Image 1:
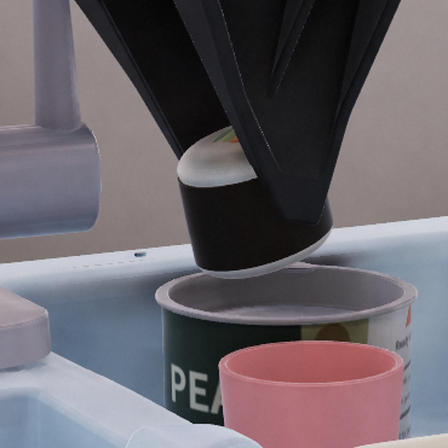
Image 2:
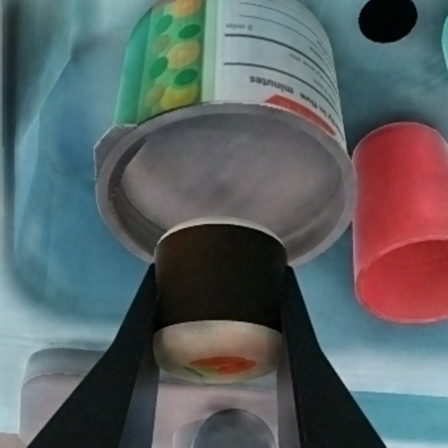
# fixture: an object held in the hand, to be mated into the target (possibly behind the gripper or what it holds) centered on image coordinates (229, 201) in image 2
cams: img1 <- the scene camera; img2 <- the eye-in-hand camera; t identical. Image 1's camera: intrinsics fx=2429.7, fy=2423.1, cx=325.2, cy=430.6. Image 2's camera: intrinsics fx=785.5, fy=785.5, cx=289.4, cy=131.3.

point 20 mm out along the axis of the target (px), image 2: [228, 263]

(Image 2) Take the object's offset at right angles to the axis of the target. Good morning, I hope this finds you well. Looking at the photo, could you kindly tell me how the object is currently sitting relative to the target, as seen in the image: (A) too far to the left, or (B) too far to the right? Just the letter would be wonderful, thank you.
A
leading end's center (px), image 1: [268, 258]

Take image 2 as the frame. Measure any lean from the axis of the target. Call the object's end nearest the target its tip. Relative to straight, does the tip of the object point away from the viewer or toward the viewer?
toward

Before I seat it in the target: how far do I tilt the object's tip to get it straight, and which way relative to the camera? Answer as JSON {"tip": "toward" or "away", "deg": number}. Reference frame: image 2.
{"tip": "away", "deg": 15}

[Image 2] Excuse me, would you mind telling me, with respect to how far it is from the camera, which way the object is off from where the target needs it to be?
Too far from the camera

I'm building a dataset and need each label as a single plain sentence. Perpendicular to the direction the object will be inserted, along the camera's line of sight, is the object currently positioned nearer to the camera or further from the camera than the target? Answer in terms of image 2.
It is positioned further from the camera.
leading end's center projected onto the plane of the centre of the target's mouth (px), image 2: [222, 212]
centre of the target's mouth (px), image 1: [286, 291]

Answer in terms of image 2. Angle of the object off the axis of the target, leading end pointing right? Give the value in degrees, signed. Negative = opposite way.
0
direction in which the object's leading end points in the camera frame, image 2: [-0.03, -0.84, 0.54]
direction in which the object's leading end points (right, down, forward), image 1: [0.21, 0.89, 0.40]
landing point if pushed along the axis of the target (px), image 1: [268, 292]
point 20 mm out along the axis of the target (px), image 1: [285, 214]
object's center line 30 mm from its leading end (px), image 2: [219, 358]
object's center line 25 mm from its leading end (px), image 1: [245, 166]
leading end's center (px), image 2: [221, 239]
